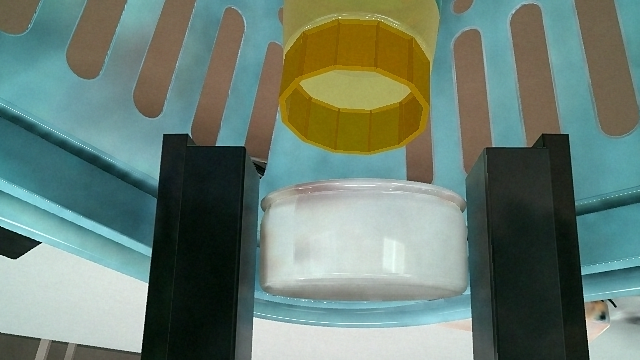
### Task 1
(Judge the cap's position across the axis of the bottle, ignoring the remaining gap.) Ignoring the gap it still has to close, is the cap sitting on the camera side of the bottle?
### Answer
Yes

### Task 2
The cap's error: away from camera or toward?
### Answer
Toward the camera.

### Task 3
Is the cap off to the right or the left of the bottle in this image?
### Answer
The right

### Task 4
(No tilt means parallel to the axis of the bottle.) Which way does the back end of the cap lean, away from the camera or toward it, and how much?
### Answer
Away from the camera, 15 degrees.

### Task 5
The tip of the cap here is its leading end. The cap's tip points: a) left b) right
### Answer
a

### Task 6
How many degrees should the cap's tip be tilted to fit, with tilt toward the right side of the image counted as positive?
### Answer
4°

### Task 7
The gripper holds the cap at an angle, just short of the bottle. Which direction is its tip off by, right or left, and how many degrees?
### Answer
Left, 4 degrees
